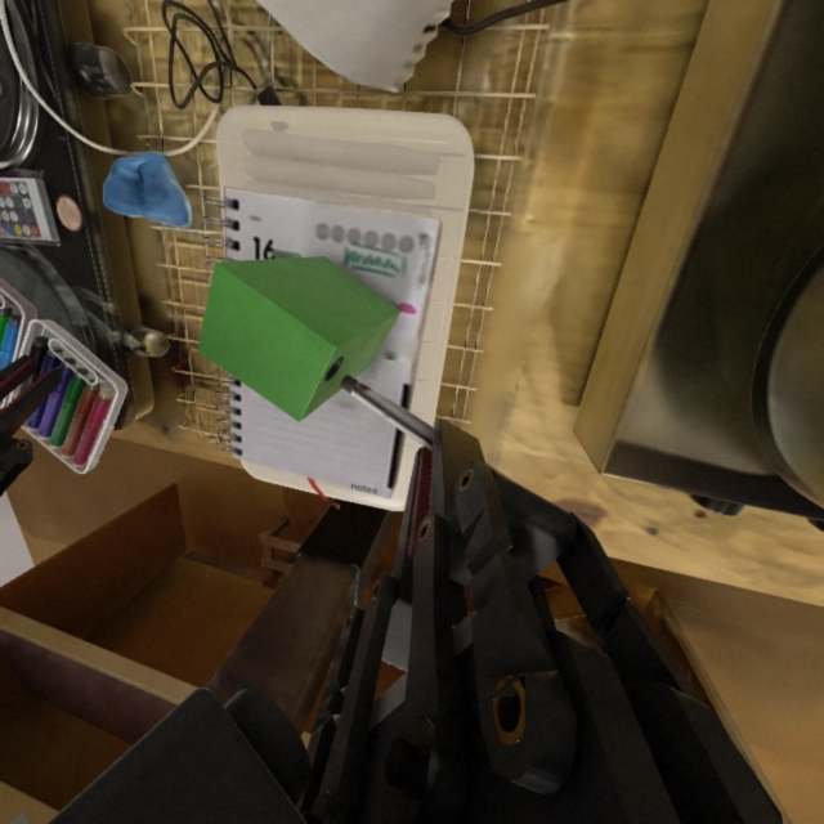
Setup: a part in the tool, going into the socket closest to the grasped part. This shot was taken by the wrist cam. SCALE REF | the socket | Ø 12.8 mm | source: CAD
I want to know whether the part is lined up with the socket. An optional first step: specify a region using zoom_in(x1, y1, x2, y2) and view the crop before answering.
zoom_in(300, 290, 430, 420)
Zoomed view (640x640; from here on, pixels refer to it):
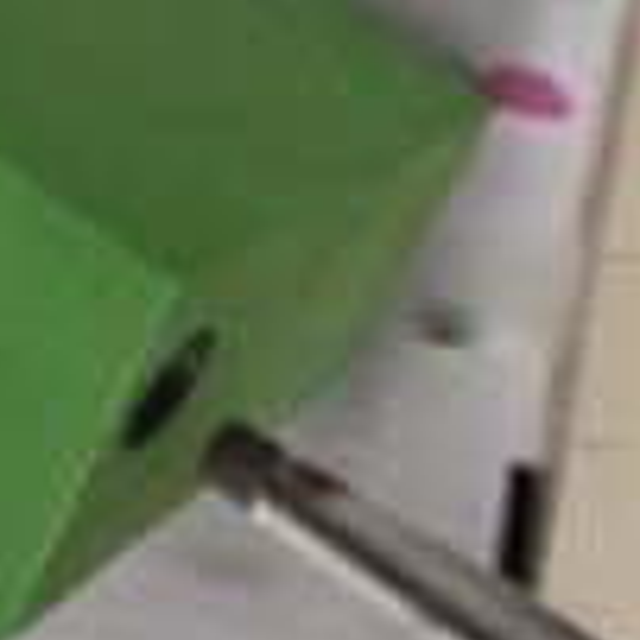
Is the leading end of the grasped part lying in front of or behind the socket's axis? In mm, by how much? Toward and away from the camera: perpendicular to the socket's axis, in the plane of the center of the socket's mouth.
Hard to tell from this view: probably between 3 mm in front and 9 mm behind. I'd look again from closer, or from another side.
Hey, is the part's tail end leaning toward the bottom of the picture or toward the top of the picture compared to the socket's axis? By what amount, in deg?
up, 1.6°
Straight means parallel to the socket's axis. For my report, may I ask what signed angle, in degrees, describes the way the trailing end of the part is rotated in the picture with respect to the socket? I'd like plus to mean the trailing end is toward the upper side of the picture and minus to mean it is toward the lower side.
+1.6°
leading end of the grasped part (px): x=214, y=444
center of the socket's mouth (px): x=169, y=391
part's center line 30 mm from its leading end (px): x=459, y=607
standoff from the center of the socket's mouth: 5 mm
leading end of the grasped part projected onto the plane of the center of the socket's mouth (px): x=170, y=413
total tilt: 1.9°
